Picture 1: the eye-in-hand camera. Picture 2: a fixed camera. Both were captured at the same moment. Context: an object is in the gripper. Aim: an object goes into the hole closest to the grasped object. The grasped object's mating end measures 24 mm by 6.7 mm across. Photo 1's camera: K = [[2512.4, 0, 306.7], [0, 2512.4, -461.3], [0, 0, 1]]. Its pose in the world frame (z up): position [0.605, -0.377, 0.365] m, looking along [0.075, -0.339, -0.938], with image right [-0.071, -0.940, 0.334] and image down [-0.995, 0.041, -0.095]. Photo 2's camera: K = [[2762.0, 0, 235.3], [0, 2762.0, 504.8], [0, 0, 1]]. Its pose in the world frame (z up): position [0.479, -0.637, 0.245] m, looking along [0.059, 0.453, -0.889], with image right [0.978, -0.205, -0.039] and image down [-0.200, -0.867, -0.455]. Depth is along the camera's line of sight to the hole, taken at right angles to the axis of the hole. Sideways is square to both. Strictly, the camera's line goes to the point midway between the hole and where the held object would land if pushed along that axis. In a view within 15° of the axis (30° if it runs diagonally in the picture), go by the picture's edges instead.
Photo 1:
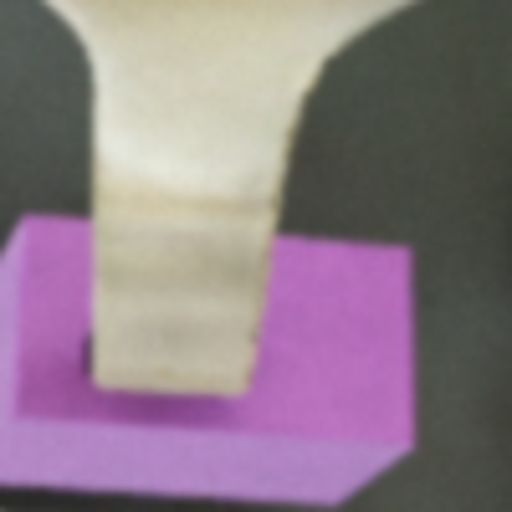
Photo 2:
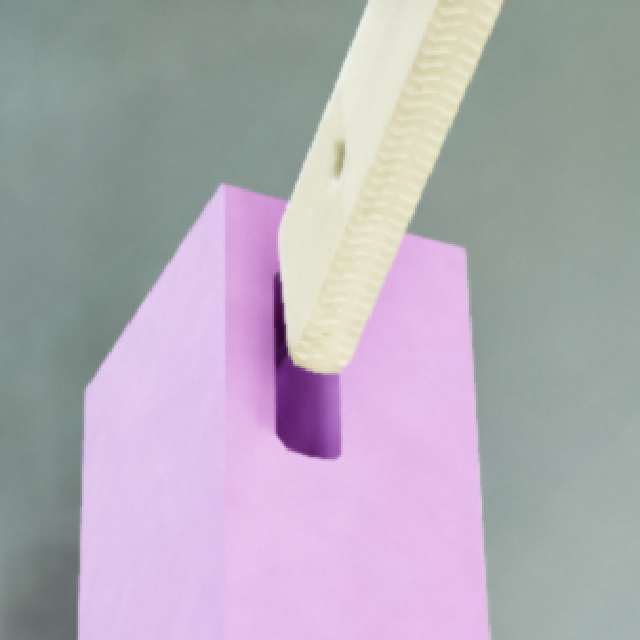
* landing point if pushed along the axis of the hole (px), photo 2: (274, 351)
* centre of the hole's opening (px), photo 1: (162, 360)
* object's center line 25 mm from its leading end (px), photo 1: (176, 343)
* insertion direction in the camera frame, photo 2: [-0.39, 0.50, 0.77]
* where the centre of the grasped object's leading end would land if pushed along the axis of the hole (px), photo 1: (158, 386)
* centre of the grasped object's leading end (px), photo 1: (171, 372)
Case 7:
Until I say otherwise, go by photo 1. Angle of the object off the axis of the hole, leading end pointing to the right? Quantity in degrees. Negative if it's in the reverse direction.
11.2
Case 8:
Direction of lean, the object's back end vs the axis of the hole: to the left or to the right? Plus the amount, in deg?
11.2 degrees left
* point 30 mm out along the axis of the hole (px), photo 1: (207, 308)
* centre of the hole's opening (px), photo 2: (307, 362)
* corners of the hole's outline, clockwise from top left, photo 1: (84, 328), (240, 340), (239, 392), (81, 381)
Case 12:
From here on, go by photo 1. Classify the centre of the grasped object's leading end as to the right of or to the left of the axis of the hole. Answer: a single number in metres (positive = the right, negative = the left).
-0.0004
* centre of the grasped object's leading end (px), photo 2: (306, 309)
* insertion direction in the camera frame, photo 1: [-0.27, 0.52, 0.81]
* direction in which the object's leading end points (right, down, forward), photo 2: [-0.30, 0.67, 0.68]
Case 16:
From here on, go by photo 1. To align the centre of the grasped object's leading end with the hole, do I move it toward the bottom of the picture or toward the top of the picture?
up
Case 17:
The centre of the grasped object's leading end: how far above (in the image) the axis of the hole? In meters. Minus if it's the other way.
-0.0039
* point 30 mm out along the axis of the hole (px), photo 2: (425, 207)
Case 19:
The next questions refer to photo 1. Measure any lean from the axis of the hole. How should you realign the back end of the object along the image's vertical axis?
Tilt it up
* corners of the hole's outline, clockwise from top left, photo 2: (273, 264), (336, 280), (342, 464), (275, 448)
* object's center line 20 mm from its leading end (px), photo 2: (367, 172)
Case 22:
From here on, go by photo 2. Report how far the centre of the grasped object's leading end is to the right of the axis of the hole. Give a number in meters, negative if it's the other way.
-0.0036
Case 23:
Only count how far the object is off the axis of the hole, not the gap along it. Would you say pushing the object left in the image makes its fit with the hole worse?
Yes
